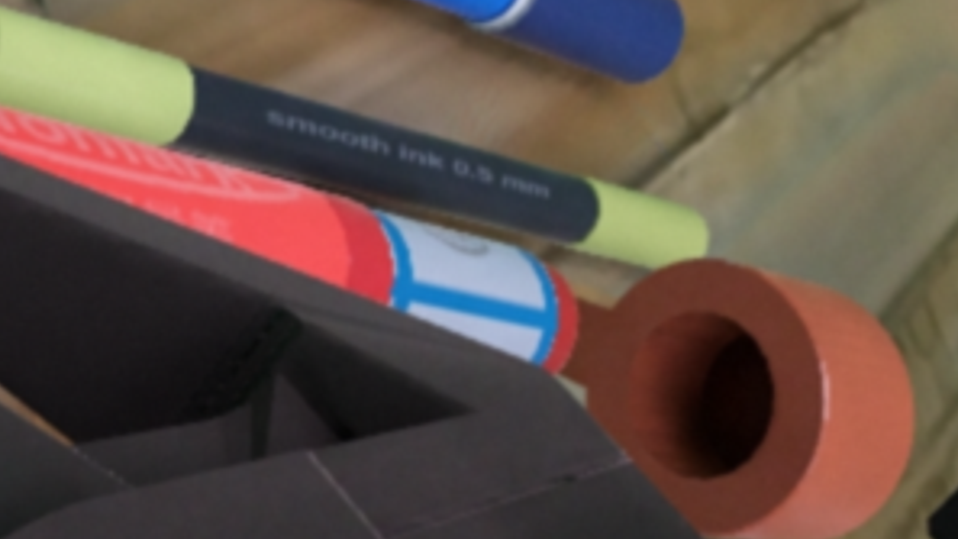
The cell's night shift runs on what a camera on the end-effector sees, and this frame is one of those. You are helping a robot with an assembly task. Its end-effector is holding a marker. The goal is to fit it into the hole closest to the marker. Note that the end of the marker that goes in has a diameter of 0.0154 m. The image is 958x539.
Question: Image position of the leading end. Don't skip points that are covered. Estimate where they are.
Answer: [530, 324]
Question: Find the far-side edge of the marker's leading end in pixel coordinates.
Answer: [479, 315]
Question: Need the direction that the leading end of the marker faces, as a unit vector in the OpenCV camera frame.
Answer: [0.71, 0.25, 0.65]
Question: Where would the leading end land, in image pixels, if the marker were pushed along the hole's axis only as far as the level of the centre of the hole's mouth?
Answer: [703, 357]
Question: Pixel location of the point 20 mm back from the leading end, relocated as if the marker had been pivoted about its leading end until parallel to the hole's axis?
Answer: [414, 301]
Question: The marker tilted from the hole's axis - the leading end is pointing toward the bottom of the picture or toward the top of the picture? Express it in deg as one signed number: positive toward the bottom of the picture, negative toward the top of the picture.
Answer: +1
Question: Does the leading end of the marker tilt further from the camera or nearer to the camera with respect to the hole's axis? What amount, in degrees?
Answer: 0°
